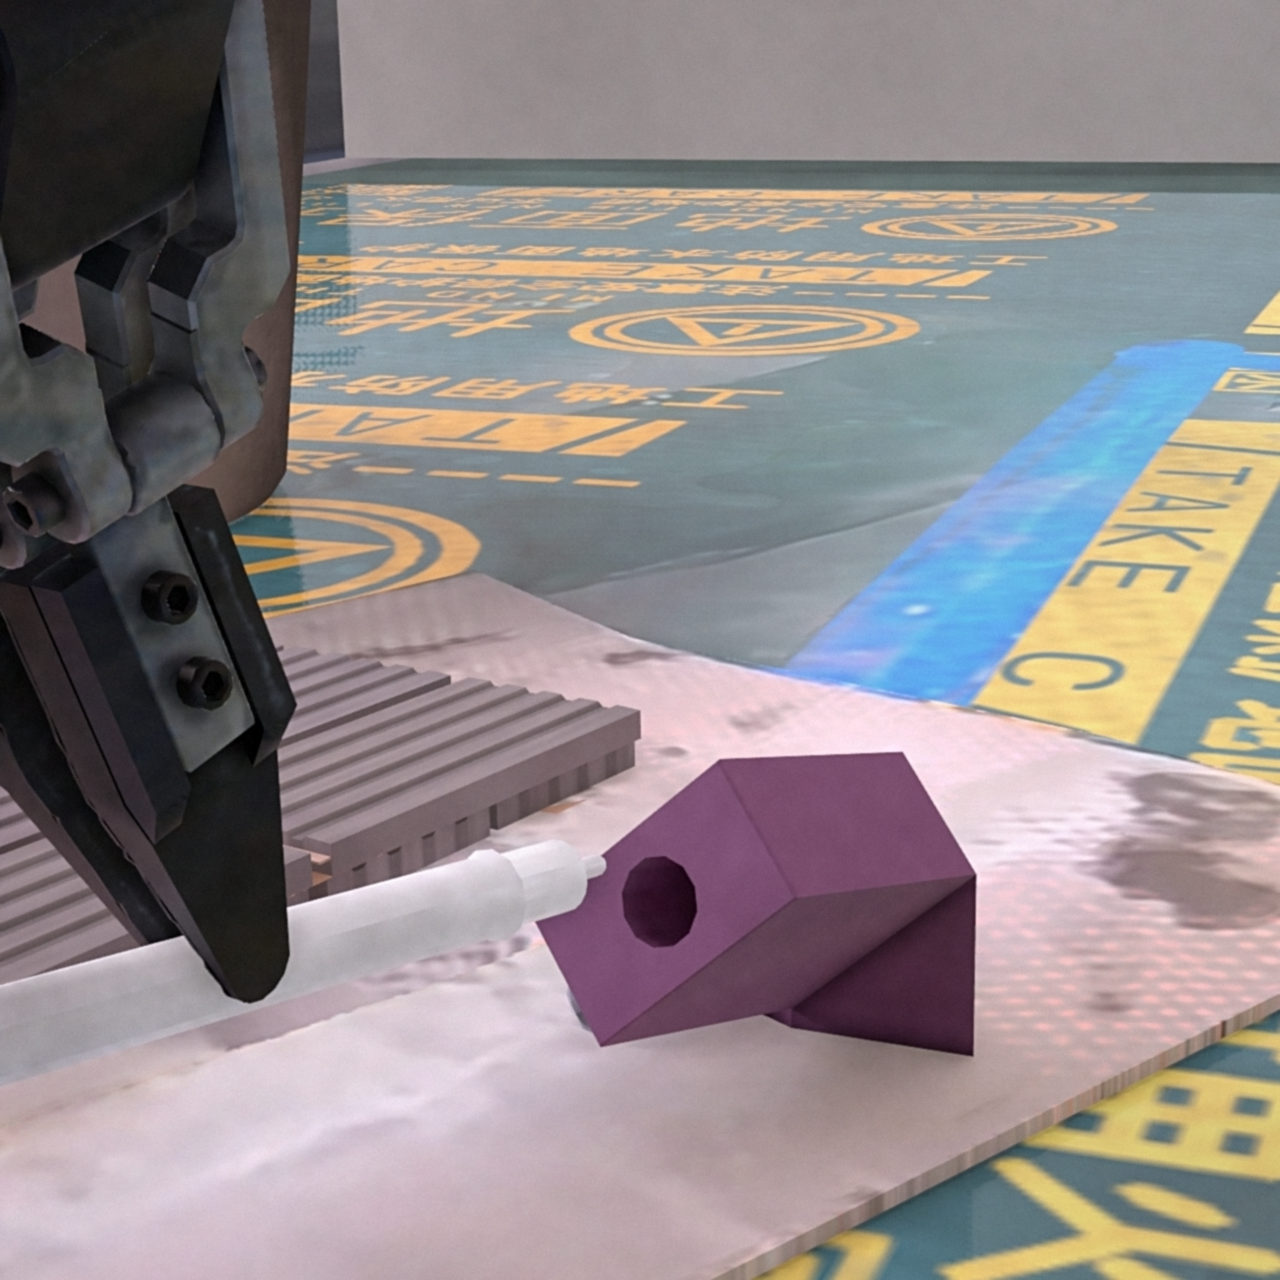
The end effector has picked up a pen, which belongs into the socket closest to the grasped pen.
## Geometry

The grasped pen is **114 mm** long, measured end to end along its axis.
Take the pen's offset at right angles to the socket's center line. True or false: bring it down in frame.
True

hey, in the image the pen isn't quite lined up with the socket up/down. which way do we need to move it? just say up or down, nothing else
down

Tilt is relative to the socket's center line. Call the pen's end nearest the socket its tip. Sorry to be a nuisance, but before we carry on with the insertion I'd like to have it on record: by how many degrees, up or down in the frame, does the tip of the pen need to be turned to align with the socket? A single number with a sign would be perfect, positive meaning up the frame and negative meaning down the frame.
-7°

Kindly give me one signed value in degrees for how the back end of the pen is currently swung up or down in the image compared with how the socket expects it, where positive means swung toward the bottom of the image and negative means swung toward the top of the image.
+7°

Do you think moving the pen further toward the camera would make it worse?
Yes

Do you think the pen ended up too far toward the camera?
Yes

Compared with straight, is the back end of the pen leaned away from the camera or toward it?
Away from the camera
